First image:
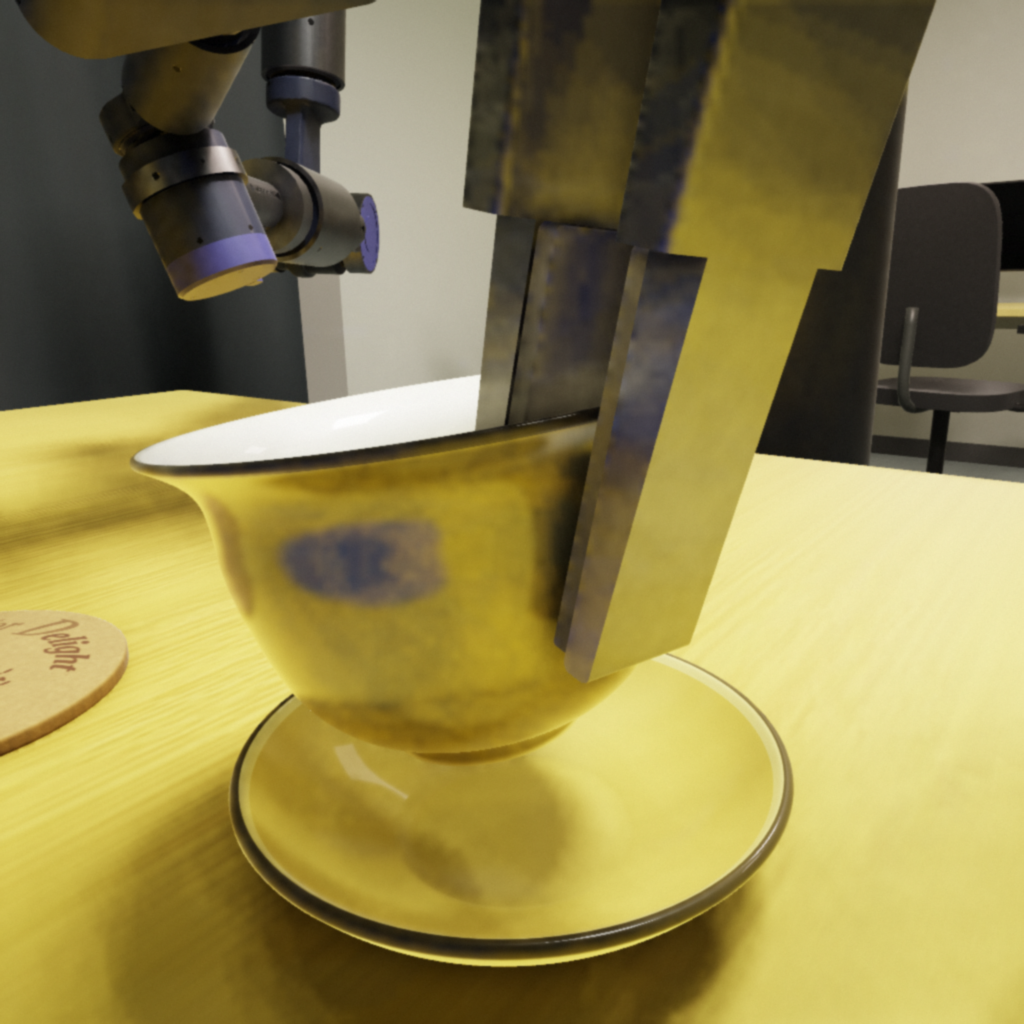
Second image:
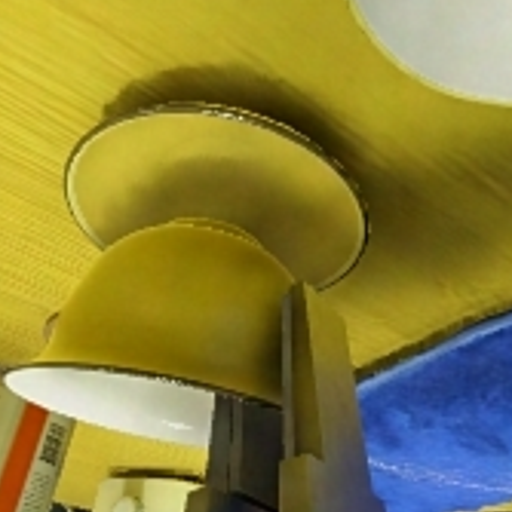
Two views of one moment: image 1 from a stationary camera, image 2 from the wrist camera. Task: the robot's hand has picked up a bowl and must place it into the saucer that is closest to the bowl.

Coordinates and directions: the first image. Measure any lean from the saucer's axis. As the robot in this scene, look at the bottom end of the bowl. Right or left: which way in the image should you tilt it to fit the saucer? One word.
left
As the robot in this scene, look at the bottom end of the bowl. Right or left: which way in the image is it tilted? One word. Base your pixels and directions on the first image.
right
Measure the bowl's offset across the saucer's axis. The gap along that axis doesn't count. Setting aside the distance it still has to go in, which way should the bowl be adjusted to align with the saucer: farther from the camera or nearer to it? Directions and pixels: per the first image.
Nearer
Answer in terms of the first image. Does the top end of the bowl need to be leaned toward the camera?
Yes
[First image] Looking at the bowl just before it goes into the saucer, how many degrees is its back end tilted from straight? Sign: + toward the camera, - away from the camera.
-2°
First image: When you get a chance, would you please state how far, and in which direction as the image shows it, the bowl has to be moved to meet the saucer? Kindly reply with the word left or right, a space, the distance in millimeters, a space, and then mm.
right 3.7 mm
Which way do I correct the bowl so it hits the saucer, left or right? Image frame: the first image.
right
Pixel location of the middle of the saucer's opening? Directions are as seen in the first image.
[509, 737]
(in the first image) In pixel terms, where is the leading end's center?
[488, 714]
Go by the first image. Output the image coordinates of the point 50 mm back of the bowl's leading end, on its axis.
[440, 435]
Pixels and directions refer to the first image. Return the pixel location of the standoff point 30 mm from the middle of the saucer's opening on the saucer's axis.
[506, 578]
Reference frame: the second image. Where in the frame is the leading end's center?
[212, 245]
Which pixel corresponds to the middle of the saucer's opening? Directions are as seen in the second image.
[215, 227]
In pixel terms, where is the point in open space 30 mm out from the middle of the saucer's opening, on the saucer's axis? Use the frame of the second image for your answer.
[197, 310]
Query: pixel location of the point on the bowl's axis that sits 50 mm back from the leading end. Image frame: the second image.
[175, 400]
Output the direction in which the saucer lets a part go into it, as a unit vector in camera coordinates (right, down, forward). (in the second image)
[0.14, -0.85, 0.50]
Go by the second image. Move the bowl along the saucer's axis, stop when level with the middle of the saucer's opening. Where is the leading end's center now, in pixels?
[214, 234]
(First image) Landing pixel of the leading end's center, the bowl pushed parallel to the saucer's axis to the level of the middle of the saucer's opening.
[488, 736]
